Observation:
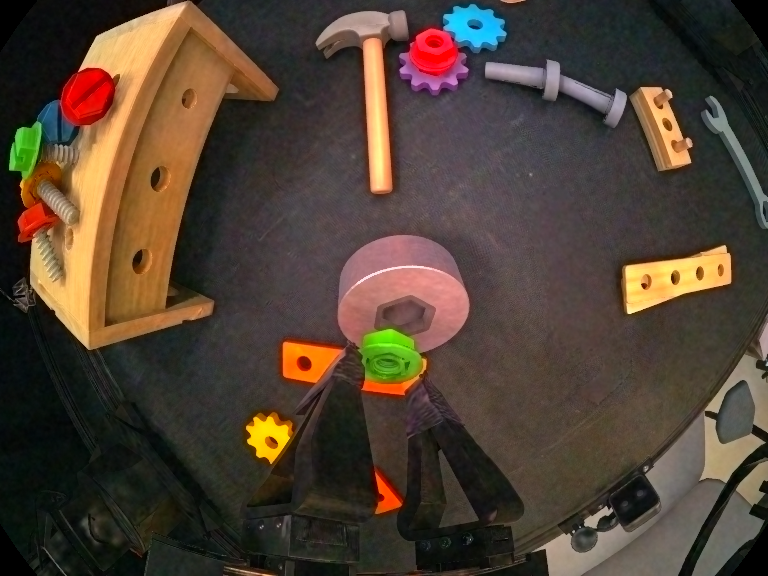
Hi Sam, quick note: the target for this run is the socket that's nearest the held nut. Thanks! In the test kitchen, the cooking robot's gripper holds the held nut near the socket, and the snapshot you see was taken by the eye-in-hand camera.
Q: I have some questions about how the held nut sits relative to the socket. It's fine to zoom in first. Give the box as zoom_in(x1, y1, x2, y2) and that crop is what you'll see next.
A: zoom_in(310, 260, 450, 400)
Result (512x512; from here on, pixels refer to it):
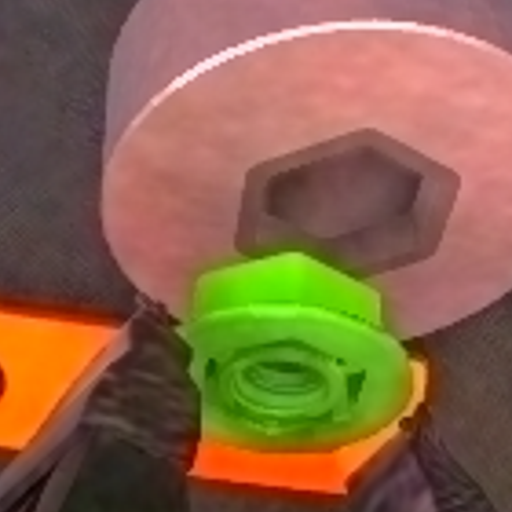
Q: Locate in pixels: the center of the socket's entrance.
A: [346, 214]
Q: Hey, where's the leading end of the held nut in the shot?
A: [283, 313]
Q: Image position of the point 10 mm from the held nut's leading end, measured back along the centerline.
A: [281, 374]
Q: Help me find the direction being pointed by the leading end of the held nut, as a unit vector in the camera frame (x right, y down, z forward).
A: [0.04, -0.68, 0.74]
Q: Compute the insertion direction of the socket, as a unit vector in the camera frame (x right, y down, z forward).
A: [-0.06, -0.68, 0.73]
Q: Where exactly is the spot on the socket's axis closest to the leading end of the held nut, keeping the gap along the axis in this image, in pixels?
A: [359, 307]
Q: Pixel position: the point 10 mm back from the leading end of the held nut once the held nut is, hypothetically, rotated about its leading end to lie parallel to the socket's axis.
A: [288, 375]
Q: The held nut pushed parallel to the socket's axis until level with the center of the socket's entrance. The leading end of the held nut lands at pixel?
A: [275, 221]
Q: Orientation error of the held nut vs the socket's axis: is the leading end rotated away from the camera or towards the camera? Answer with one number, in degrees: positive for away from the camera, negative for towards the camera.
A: 0.8
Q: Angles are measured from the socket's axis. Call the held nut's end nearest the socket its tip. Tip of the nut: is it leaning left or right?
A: Right.
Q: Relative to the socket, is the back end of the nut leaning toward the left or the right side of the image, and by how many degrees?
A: Toward the left side, 5.5 degrees
